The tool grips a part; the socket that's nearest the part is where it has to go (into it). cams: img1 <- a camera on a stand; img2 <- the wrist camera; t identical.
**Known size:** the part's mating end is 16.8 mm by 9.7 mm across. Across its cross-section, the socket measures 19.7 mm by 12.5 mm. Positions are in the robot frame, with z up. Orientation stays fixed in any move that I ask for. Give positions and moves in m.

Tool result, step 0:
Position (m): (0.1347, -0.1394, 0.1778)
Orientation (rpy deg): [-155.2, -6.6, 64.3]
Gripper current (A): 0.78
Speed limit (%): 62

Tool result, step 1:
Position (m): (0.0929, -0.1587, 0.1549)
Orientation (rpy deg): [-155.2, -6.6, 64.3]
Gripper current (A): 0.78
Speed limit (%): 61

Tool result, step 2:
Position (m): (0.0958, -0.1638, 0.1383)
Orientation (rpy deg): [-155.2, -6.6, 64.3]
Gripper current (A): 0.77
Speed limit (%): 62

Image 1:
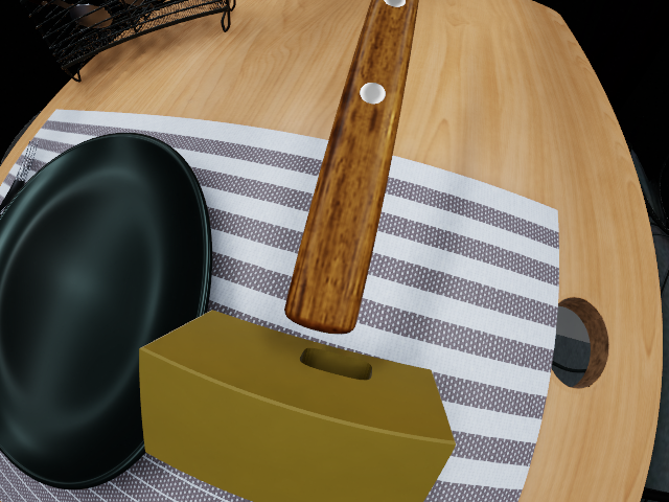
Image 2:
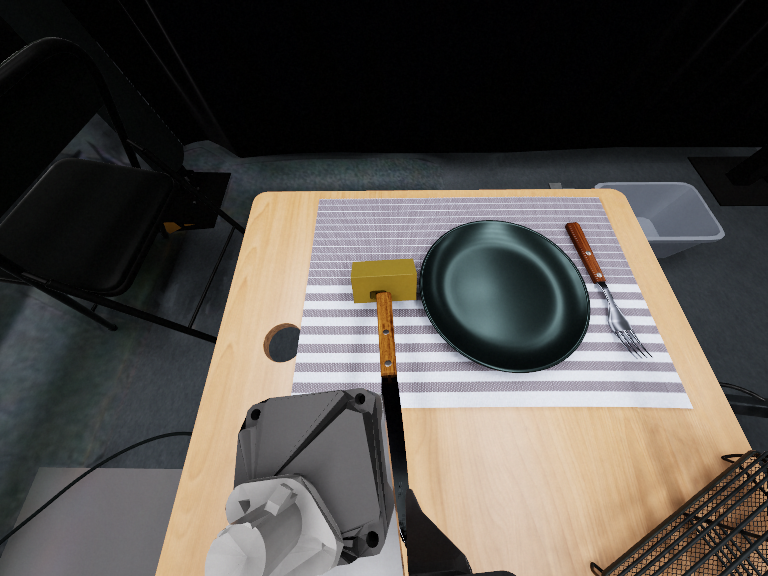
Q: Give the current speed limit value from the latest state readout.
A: 62%
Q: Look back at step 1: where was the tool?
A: (0.0929, -0.1587, 0.1549)
